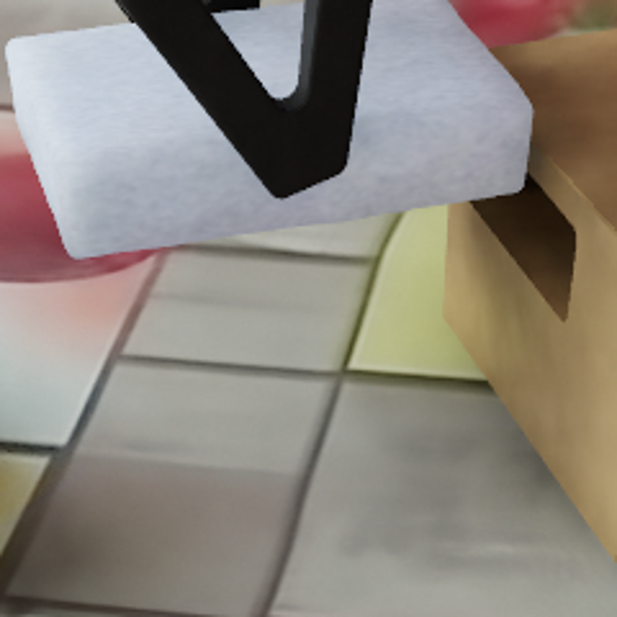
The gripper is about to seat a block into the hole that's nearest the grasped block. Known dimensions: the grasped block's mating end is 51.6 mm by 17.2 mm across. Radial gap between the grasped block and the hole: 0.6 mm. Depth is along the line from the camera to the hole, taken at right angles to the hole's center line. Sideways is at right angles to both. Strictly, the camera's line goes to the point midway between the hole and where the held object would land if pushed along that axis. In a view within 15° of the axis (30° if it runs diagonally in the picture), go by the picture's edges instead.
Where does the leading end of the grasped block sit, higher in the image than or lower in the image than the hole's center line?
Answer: Higher

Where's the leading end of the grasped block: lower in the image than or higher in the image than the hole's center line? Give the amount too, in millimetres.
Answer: Higher, 22 mm

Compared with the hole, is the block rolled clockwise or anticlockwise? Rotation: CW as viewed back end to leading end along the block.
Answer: Clockwise

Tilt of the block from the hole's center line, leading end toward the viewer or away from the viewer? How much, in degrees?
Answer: 0°

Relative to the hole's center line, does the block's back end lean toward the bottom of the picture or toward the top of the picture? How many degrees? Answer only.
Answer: Up, 1°

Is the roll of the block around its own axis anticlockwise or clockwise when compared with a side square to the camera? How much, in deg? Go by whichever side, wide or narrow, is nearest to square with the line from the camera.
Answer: Clockwise, 25°
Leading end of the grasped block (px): (483, 86)
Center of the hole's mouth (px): (517, 213)
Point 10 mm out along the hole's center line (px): (471, 221)
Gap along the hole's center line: 1 mm
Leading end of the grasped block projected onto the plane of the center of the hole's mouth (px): (487, 86)
